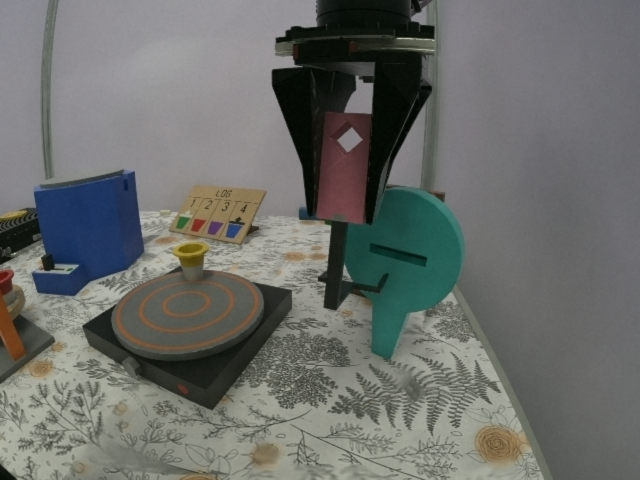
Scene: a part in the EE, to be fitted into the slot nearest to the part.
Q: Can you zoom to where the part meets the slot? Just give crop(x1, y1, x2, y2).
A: crop(210, 140, 470, 400)
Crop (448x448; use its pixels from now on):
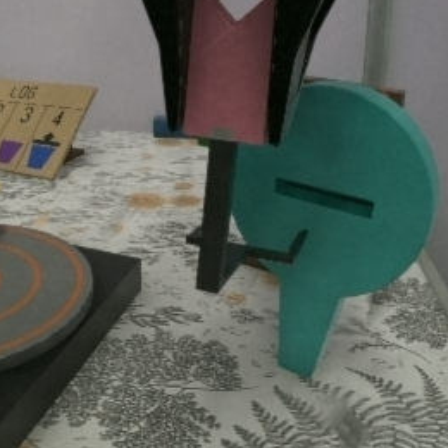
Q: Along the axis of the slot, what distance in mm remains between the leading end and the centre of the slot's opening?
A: 22 mm
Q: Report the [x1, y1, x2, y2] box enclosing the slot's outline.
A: [274, 177, 374, 219]
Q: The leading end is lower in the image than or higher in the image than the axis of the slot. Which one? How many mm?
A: Lower, 11 mm
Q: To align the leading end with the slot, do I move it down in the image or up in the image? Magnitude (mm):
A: Up, 11 mm
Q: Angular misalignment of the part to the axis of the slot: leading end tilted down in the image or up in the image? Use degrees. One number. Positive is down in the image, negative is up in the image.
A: 7.3
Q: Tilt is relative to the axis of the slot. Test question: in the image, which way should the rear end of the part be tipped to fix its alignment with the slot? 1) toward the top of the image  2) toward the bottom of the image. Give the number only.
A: 2
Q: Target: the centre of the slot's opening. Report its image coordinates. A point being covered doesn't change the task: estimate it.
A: x=322, y=197
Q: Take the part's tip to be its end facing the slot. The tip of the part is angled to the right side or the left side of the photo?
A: It is angled to the left side.
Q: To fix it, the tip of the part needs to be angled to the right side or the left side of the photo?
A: It needs to be angled to the right side.
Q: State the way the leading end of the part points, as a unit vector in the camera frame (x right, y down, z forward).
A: [0.35, -0.17, 0.92]
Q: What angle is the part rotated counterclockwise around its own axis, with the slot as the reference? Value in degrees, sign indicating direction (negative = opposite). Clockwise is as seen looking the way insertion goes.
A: 1.1
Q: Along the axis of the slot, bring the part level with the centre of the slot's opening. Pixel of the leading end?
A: x=280, y=209
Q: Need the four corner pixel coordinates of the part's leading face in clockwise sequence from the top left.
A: x=215, y=213, x=308, y=229, x=306, y=237, x=214, y=219
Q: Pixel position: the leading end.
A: x=260, y=224
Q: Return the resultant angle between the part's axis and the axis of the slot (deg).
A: 15.1°
